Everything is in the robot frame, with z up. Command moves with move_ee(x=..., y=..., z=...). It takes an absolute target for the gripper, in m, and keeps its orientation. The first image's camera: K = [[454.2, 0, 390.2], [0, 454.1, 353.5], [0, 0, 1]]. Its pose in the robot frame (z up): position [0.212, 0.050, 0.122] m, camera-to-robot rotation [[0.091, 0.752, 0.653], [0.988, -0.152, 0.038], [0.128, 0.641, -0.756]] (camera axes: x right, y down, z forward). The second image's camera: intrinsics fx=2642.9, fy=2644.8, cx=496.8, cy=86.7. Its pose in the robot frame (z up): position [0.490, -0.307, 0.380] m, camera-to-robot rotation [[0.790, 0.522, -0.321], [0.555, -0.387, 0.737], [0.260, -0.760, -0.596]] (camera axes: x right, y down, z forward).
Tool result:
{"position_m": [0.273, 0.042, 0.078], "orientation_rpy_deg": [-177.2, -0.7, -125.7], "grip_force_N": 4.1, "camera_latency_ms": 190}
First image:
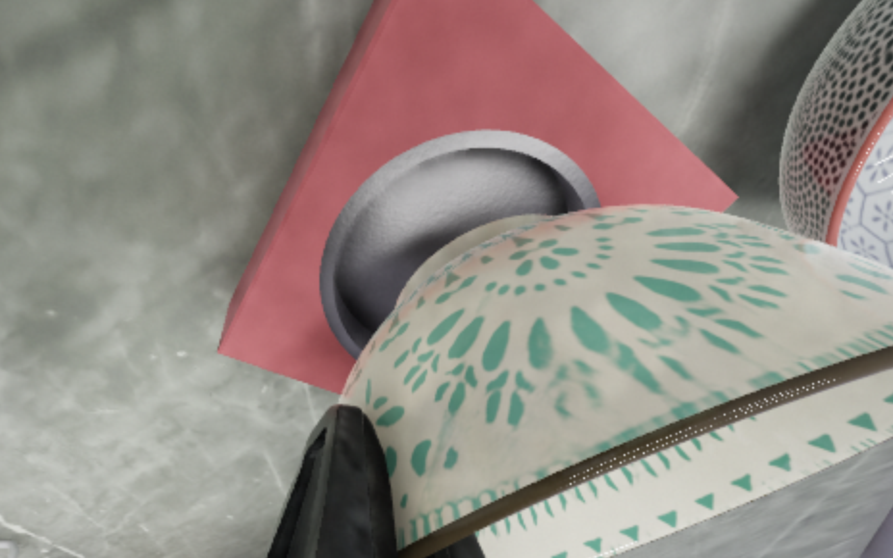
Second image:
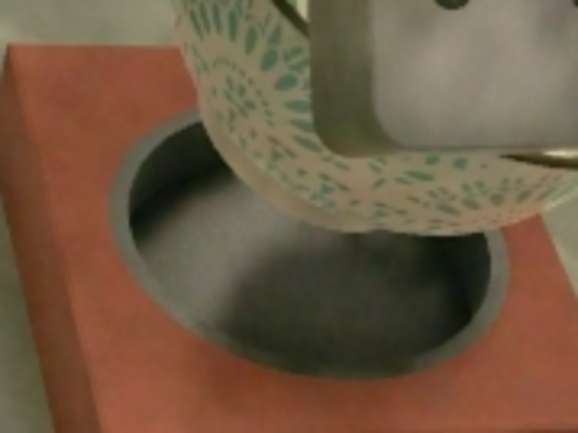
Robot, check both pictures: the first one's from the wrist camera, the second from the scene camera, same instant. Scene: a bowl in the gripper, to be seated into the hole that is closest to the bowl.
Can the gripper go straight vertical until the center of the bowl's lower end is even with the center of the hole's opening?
move_ee(x=0.273, y=0.042, z=0.057)
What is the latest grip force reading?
4.1 N
